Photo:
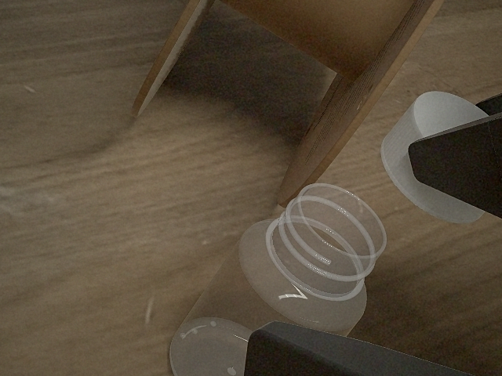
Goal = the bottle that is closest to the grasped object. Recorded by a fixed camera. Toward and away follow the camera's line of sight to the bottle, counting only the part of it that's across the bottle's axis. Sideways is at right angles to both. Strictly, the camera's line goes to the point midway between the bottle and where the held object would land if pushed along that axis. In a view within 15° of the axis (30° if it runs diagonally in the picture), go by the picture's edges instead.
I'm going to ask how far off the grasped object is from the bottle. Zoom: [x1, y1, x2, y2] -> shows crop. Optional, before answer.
[212, 70, 502, 360]
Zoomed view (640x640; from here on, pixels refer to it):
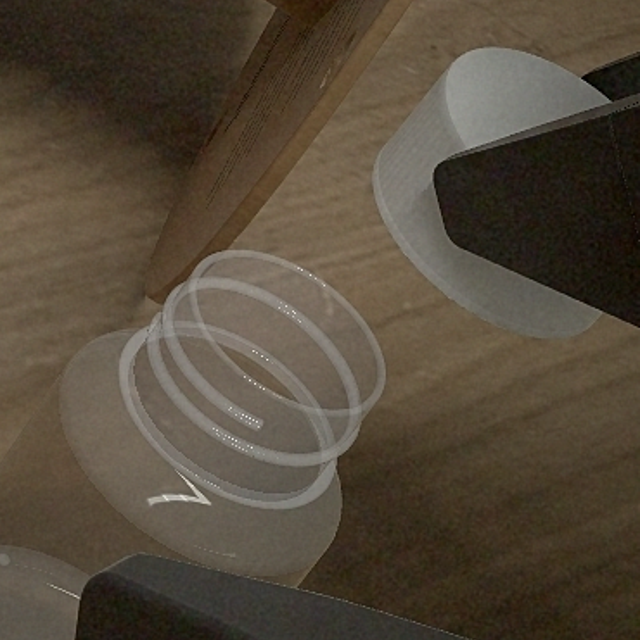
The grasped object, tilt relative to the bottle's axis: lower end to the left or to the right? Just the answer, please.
left
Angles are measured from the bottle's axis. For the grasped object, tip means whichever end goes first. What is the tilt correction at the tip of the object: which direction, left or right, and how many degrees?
Right, 2.1°
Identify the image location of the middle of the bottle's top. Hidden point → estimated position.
(289, 329)
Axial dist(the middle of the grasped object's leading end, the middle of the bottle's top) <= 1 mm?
no
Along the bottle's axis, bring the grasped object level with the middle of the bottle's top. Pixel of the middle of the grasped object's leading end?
(395, 356)
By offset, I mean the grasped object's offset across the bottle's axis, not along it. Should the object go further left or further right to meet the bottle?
left
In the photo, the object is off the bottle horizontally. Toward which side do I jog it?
The left side
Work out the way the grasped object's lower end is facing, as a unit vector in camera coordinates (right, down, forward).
[-0.47, 0.65, 0.60]
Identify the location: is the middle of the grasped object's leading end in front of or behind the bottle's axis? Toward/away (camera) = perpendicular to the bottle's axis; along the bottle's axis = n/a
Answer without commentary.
behind
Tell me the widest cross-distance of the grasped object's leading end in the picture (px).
274 px
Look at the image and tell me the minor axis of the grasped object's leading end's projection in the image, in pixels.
144 px
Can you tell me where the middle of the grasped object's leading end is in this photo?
(488, 234)
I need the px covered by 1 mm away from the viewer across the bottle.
4.1
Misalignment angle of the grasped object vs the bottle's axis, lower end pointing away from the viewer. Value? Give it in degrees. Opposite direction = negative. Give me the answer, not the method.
1.5
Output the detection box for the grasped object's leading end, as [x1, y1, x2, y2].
[372, 133, 602, 339]
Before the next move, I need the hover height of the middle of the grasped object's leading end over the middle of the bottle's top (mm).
24 mm
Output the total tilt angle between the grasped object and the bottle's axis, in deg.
2.6°
